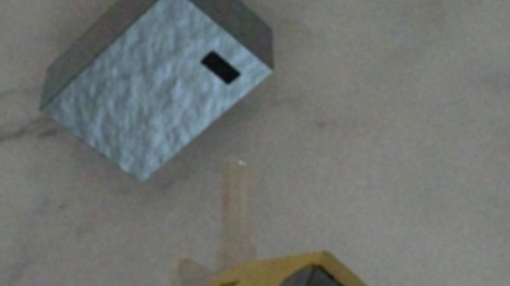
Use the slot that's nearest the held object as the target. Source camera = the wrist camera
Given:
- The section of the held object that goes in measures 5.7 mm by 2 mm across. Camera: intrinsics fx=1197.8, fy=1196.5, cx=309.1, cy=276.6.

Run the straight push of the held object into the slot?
No. Move the held object 2.9 mm left and 2.6 mm farther from the camera. Then slide it straight in.
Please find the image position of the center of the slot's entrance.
[220, 67]
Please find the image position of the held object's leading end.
[236, 161]
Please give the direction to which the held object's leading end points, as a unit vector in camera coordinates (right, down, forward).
[-0.06, -0.68, 0.74]
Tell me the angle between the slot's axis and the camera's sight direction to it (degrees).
33
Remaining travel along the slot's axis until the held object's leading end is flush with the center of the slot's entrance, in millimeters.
30.5 mm
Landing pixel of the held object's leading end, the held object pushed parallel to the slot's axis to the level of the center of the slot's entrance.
[237, 56]
